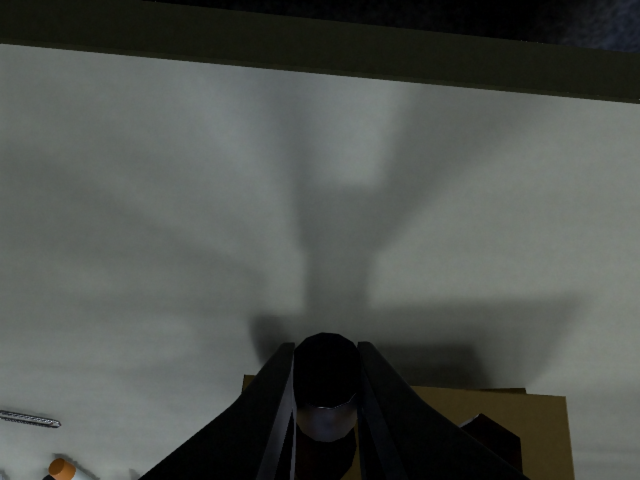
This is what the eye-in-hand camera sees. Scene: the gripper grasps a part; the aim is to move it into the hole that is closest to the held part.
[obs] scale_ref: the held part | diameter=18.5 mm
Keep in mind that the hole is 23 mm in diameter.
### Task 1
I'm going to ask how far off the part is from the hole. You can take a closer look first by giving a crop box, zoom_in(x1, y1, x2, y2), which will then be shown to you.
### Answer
zoom_in(220, 250, 450, 480)
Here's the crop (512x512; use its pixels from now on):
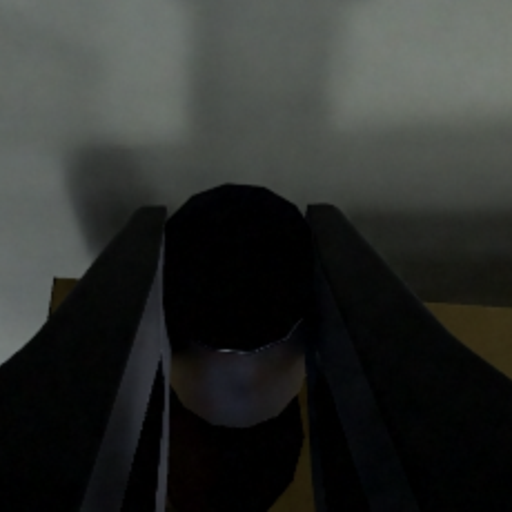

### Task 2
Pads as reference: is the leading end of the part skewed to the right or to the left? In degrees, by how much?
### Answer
right, 0.1°

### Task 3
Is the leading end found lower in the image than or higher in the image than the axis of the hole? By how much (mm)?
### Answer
higher, 9.0 mm

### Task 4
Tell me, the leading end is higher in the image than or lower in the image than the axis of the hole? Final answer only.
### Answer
higher

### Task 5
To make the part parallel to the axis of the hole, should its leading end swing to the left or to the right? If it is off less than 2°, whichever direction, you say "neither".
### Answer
right

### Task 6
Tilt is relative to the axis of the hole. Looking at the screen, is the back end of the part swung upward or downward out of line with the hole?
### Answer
upward

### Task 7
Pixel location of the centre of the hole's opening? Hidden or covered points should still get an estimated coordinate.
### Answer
[211, 429]

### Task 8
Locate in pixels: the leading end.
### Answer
[235, 350]

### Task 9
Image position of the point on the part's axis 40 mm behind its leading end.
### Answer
[237, 274]

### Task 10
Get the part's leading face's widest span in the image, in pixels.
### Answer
153 px

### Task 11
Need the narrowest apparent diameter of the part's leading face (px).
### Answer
144 px

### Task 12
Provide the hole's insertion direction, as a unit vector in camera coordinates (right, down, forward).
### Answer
[0.12, 0.43, 0.89]

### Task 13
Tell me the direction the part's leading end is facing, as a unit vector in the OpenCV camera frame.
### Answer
[0.01, 0.47, 0.88]

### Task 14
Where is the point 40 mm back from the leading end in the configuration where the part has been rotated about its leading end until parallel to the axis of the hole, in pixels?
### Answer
[189, 289]

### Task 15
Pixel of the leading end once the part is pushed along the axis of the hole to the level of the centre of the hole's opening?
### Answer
[237, 353]

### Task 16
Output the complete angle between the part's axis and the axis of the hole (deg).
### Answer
6.8°
